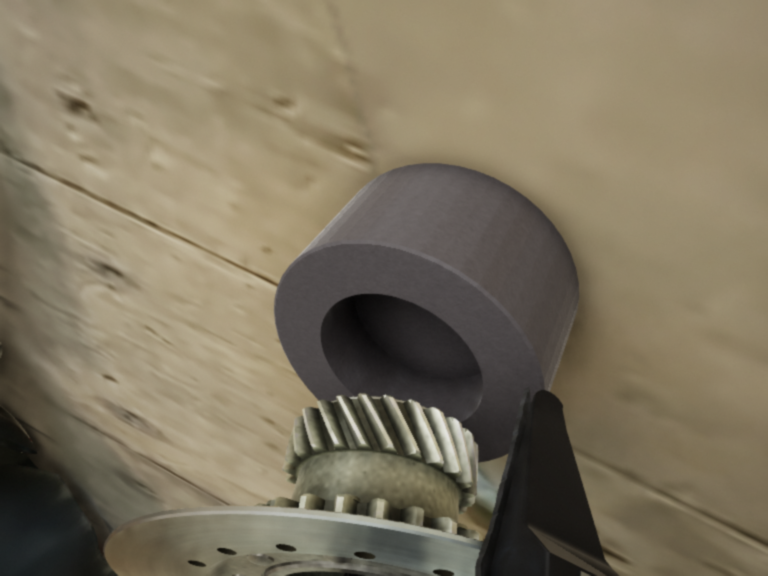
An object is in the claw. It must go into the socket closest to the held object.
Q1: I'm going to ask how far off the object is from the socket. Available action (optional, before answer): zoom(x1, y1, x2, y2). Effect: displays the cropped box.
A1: zoom(210, 166, 620, 576)
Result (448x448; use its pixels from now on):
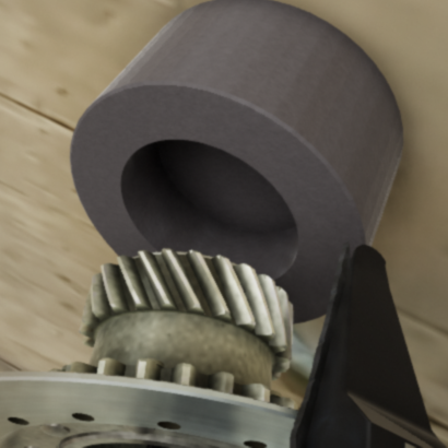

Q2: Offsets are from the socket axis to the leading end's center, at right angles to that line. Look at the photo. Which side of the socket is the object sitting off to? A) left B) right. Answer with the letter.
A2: B

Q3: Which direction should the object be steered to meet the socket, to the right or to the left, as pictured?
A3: It should be steered to the left.

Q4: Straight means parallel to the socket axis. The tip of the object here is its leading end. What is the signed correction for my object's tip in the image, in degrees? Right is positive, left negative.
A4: 19.1°

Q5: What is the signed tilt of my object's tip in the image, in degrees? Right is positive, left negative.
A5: -19.1°

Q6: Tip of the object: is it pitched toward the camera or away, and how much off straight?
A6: Toward, 4.6°

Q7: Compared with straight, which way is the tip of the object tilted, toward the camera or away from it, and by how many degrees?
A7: Toward the camera, 4.6°

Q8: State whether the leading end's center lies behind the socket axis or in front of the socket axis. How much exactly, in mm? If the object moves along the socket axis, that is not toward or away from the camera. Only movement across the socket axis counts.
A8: 4 mm behind

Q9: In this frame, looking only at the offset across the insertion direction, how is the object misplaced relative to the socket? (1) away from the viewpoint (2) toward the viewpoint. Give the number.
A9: 1

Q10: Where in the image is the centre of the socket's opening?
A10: (205, 217)

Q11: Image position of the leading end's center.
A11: (191, 294)

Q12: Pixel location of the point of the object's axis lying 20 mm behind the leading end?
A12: (179, 378)

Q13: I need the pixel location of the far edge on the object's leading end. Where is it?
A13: (166, 331)

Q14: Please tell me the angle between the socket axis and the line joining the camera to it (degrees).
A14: 51.0

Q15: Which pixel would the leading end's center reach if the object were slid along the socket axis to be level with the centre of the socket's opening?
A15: (223, 239)

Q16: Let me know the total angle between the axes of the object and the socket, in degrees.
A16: 19.6
